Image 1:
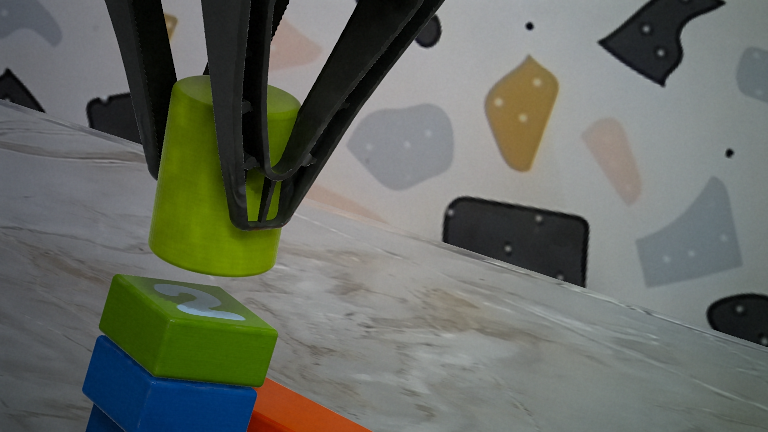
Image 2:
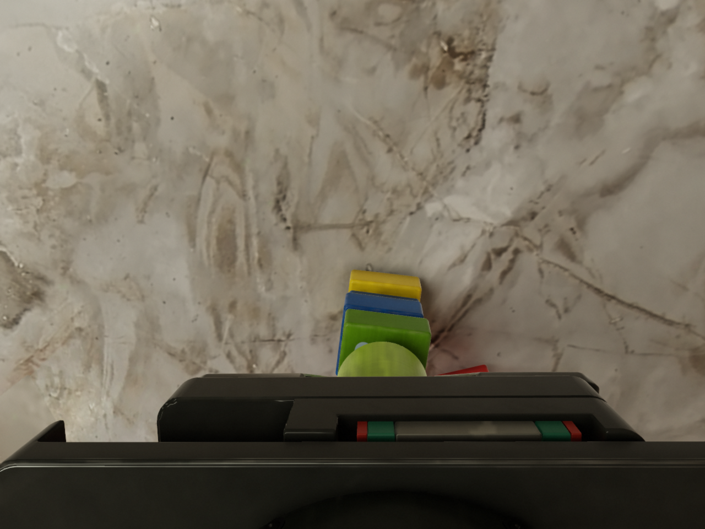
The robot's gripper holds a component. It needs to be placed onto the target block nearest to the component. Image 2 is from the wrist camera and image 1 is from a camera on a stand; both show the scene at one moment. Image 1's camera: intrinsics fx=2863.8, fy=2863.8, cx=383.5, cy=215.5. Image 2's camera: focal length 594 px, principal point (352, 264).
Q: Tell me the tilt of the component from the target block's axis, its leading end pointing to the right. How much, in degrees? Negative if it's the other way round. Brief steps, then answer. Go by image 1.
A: Leading end at (211, 255)
10 mm back along its center line: (218, 212)
If it were straight, that would be at (223, 213)
The difference has a component of 5.4 px to the left
At about 4.58 px/mm, that's 5.4 / 4.58 = 1.2 mm
Its tail end leans asin(1.2 / 10) = 7° that way, so its leading end points to the right
Answer: 7
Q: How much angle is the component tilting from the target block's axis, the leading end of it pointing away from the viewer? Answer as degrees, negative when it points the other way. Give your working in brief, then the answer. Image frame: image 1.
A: If it were straight, the component would be seen about 76° from end-on
It's seen about 71° from end-on
Its tail end leans 76 - 71 = 5° toward the viewer, so its leading end points away from the viewer
Answer: 5
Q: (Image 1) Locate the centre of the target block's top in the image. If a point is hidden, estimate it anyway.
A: (196, 301)
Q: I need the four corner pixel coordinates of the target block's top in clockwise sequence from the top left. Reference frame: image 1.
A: (111, 271), (220, 285), (282, 331), (170, 318)
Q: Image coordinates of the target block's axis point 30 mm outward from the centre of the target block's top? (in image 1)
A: (234, 173)
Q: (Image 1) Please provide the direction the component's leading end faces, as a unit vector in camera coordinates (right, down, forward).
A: [-0.17, 0.94, 0.30]
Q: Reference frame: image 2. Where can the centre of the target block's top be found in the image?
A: (382, 368)
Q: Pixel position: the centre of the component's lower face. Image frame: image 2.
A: (381, 384)
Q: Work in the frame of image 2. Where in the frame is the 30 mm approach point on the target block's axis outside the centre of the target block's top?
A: (382, 417)
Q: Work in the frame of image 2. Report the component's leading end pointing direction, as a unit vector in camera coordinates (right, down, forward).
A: [0.04, -0.15, 0.99]
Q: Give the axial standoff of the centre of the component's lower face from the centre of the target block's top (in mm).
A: 10.9
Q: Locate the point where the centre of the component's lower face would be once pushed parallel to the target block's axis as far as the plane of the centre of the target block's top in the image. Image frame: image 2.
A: (381, 368)
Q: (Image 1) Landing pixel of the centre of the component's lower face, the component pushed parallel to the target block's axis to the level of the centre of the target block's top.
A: (197, 301)
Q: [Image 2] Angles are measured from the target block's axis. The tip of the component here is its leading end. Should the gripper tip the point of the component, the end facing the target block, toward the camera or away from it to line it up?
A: Toward the camera
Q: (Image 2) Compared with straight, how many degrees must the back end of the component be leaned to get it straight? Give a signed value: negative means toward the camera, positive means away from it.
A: +9°
